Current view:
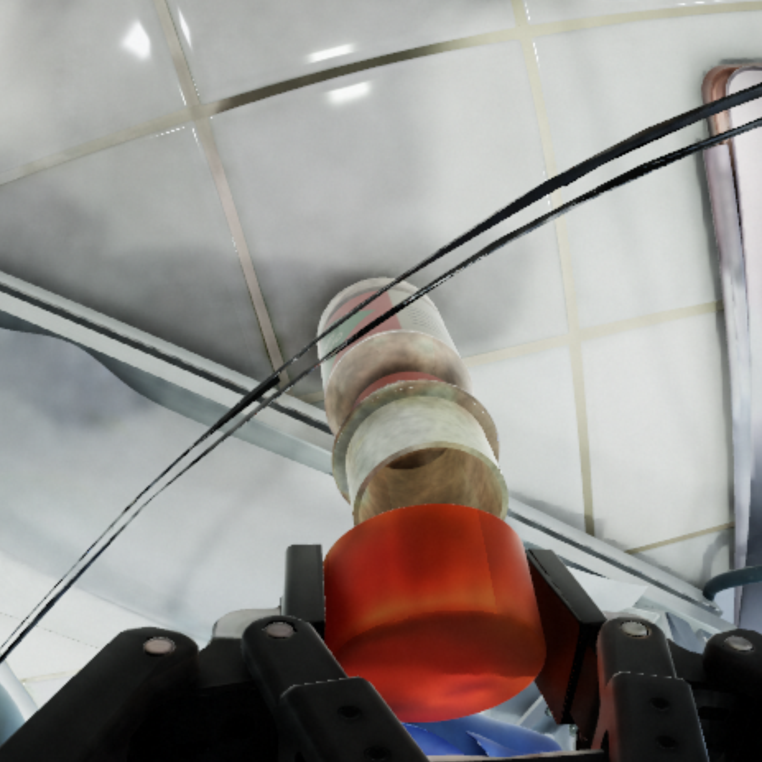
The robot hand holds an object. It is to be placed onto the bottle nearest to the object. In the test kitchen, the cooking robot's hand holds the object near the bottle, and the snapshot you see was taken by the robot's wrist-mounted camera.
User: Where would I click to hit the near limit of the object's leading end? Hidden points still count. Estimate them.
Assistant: (402, 505)
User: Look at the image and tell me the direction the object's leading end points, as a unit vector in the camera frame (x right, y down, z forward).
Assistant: [0.01, -0.73, 0.68]
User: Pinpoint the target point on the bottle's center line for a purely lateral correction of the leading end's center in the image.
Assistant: (452, 583)
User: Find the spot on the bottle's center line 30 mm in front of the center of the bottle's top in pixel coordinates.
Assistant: (454, 592)
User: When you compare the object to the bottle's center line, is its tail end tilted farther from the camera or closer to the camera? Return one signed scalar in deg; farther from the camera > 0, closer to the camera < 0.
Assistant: 13
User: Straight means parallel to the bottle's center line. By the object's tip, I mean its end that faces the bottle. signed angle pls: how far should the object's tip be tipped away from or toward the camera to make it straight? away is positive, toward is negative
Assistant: +13°
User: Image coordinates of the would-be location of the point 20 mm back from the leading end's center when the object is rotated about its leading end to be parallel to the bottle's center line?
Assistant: (438, 638)
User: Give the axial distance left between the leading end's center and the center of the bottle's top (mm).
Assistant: 27.2 mm
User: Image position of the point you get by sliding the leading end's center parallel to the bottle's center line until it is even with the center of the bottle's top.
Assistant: (405, 498)
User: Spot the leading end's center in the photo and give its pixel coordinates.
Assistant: (423, 571)
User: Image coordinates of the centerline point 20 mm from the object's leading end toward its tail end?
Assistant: (433, 654)
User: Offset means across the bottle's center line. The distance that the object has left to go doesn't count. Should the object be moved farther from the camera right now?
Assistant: Yes
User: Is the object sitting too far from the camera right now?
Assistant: No
